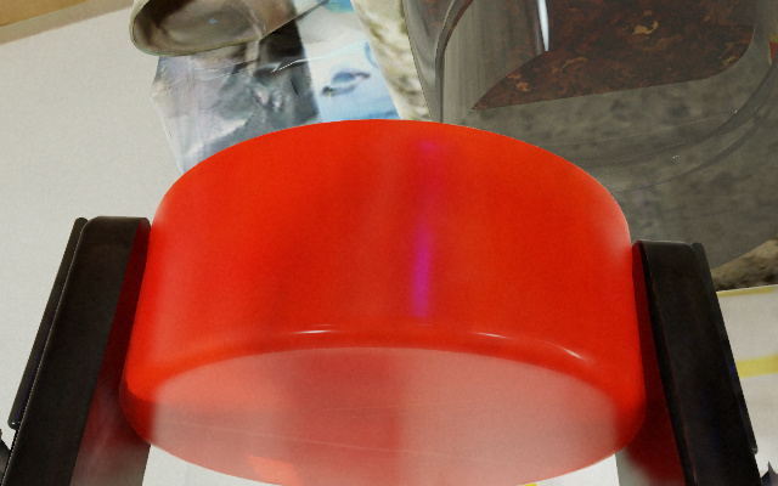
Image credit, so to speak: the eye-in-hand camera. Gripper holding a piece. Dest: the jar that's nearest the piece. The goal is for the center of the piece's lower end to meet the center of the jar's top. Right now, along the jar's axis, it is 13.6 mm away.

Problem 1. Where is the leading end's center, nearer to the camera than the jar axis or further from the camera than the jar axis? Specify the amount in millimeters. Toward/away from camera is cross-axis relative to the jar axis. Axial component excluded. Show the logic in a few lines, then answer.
Leading end at x=389, y=258, jar at x=634, y=179
Gap along the axis ≈ 13.6 mm
Pushed straight on, it lands at x=391, y=175
Its miss has a component of 29.3 px nearer to the camera
Scale that way ≈ 5.2 px/mm
Offset = 29.3 / 5.2 = 5.6 mm
So: 5.6 mm nearer
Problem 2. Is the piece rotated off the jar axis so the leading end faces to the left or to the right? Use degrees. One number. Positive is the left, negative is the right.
-2
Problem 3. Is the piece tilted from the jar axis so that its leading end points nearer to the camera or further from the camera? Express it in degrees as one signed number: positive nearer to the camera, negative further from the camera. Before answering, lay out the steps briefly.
If it were straight, the piece would be seen about 53° from end-on
It's seen about 62° from end-on
Its tail end leans 62 - 53 = 9° further from the camera, so its leading end points nearer to the camera
So: 9
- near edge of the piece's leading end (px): x=333, y=115
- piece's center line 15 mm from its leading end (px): x=385, y=376
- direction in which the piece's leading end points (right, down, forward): [0.03, -0.87, 0.49]
